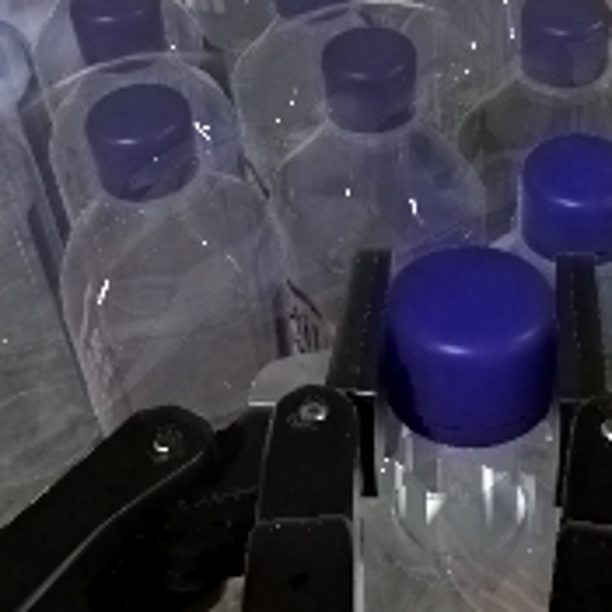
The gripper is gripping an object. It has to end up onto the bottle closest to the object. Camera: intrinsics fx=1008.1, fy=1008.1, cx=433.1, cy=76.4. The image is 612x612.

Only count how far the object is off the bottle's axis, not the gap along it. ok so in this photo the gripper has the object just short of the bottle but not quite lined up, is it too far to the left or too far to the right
too far to the right

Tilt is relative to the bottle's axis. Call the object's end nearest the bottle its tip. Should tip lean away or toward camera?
away

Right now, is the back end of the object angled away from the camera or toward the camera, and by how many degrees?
Away from the camera, 9 degrees
